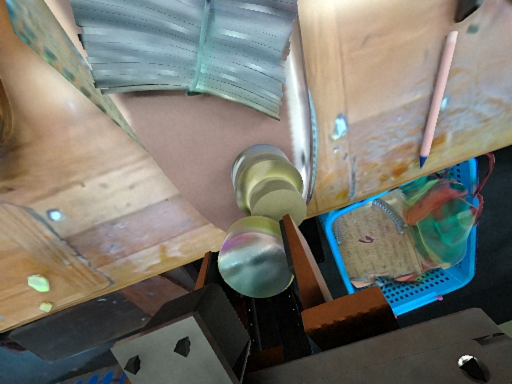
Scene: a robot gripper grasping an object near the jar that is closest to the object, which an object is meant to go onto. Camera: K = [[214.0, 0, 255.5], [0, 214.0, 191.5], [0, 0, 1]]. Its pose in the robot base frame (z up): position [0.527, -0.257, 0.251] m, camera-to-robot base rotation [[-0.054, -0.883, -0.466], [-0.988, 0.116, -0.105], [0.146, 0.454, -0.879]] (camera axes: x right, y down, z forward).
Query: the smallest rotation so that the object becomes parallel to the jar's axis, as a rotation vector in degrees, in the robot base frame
[13, -9, 0]
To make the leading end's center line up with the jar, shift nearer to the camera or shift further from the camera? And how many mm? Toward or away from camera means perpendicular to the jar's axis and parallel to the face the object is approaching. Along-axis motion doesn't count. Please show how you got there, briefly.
Leading end at [258, 247], jar at [279, 213]
Gap along the axis ≈ 8.1 mm
Pushed straight on, it lands at [256, 239]
Its miss has a component of 17.7 px further from the camera
Scale that way ≈ 1.13 px/mm
Offset = 17.7 / 1.13 = 15.7 mm
Answer: 15.7 mm nearer
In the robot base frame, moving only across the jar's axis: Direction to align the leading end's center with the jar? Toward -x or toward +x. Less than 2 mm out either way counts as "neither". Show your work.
Move to the right ≈ 21.1 mm, along [0.22, -0.97, 0.00]
Move further from the camera ≈ -15.7 mm, along [-0.97, -0.22, 0.00]
x: 21.1 × 0.22 + -15.7 × -0.97 = 19.9 mm
Answer: +x
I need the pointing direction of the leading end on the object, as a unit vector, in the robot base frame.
[-0.16, -0.22, -0.96]
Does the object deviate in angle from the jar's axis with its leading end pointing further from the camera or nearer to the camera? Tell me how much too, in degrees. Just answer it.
12° further
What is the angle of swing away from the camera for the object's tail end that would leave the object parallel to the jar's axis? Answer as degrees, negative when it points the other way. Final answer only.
12
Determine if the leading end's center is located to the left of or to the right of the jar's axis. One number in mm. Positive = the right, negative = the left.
-21.1
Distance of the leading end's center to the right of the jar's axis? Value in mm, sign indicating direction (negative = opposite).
-21.1
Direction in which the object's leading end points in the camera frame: [0.08, -0.33, 0.94]
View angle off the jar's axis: 36°
